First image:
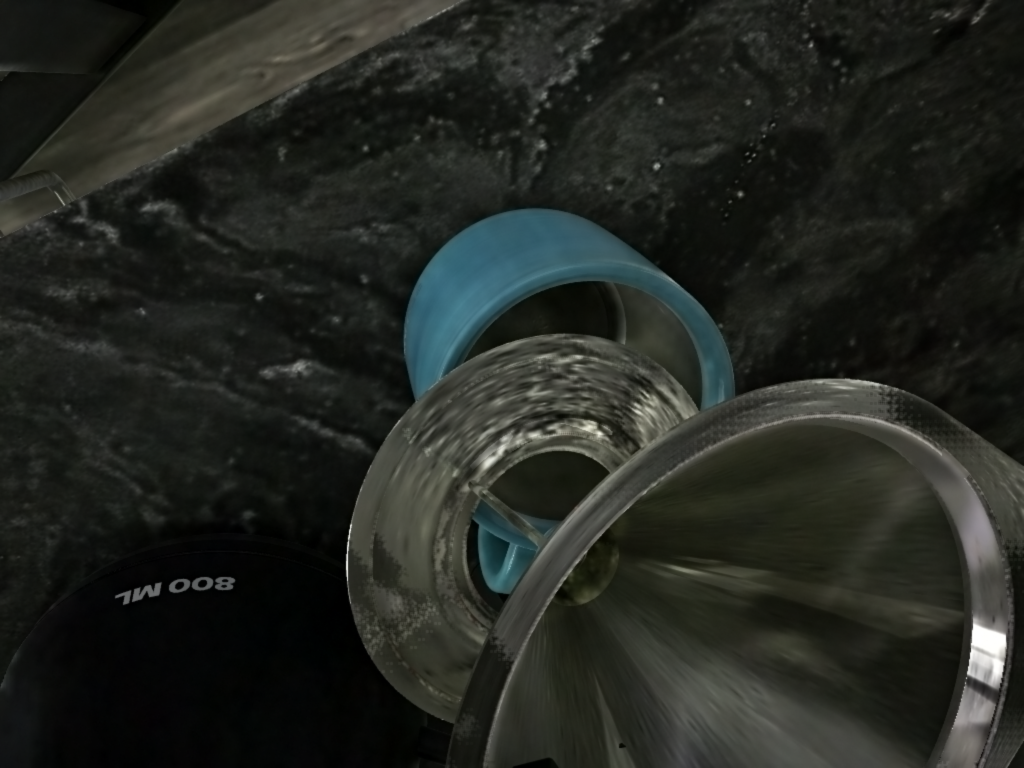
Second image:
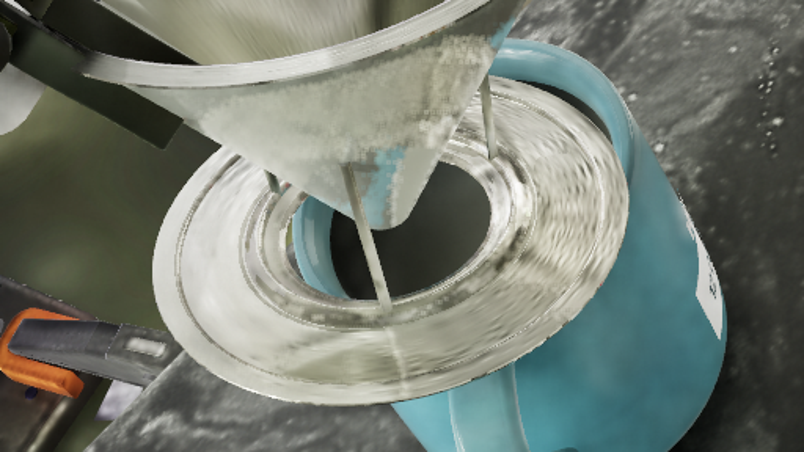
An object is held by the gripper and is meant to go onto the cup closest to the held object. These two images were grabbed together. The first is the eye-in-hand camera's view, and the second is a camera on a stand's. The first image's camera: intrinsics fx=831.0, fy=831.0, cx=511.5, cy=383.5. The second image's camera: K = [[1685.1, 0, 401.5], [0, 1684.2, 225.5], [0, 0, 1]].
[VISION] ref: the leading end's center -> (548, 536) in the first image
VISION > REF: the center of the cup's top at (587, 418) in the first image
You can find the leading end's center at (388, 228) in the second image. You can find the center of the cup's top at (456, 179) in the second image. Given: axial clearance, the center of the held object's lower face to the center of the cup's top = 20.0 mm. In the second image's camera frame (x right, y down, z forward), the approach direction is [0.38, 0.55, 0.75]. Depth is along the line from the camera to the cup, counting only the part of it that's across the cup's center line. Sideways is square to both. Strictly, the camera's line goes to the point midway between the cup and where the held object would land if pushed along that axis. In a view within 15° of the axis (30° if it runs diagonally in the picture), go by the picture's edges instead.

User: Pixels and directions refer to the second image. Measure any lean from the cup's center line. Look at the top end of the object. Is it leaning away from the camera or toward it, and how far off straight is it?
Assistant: Away from the camera, 6 degrees
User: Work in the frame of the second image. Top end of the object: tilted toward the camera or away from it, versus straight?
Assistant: Away
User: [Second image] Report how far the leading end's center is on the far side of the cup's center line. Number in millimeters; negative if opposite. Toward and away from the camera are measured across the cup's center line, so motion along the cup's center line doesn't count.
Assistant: -19.1
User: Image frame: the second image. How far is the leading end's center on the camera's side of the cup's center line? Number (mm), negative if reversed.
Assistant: 19.1
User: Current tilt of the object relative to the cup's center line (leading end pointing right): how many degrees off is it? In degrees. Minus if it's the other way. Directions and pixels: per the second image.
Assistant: -15
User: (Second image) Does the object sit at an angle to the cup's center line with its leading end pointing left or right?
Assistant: left
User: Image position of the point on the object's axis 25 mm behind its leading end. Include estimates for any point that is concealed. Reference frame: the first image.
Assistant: (600, 576)
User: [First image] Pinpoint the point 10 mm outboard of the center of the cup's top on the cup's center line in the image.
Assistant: (598, 433)
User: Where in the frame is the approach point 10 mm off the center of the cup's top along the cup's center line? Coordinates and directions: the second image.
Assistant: (439, 153)
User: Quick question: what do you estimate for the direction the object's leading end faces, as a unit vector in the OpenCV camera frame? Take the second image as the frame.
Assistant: [0.19, 0.73, 0.66]
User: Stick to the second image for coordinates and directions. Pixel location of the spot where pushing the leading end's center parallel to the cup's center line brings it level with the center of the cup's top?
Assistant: (424, 279)
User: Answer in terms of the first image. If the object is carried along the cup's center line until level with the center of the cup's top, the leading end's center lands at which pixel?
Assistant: (532, 497)
